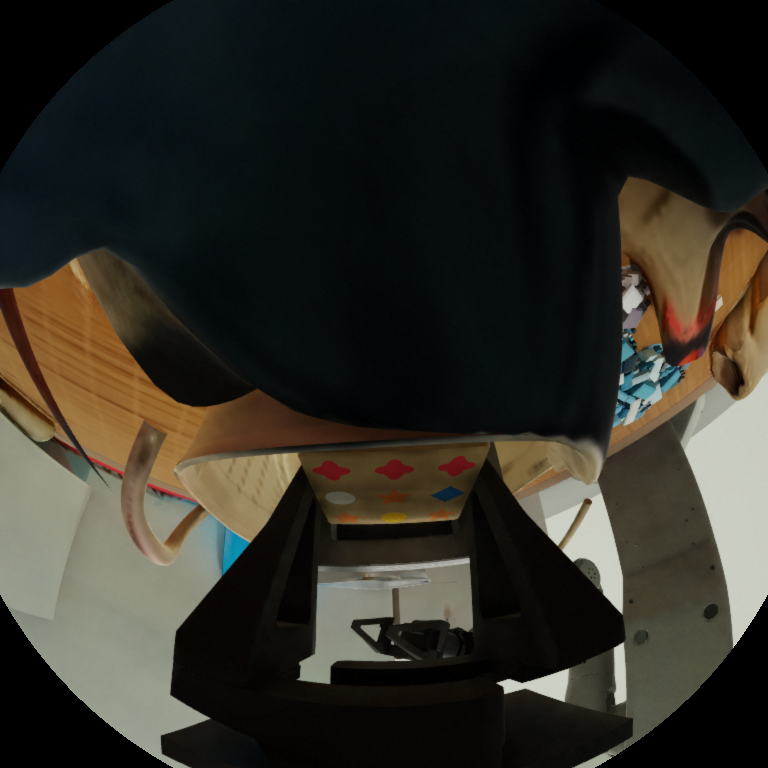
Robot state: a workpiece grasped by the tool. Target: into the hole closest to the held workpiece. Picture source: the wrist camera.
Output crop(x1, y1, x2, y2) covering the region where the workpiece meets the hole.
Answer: crop(280, 310, 530, 560)
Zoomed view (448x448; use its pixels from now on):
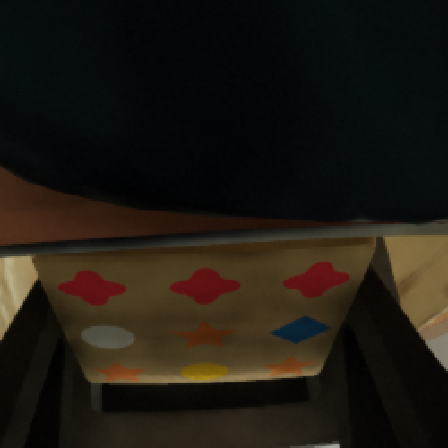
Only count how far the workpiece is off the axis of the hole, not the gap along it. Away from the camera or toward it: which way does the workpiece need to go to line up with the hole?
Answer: toward
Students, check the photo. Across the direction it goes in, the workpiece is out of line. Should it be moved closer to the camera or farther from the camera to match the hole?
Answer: Closer
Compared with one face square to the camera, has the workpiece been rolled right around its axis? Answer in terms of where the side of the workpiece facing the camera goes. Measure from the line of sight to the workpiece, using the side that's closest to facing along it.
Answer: yes
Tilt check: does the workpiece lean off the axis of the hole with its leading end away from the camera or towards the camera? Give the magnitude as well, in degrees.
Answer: towards, 7°
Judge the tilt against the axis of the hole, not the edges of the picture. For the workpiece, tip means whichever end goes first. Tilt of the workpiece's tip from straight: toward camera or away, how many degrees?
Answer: Toward, 7°
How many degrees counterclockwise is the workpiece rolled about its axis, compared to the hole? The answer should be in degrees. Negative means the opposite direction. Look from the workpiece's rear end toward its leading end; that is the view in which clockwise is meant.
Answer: -1
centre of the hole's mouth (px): (200, 305)
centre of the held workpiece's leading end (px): (200, 287)
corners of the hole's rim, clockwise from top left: (98, 219), (291, 208), (321, 399), (90, 412)
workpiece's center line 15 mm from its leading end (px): (199, 255)
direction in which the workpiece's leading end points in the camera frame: [0.02, 0.74, 0.68]
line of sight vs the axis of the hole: 22°
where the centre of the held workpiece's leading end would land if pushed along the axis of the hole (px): (200, 295)
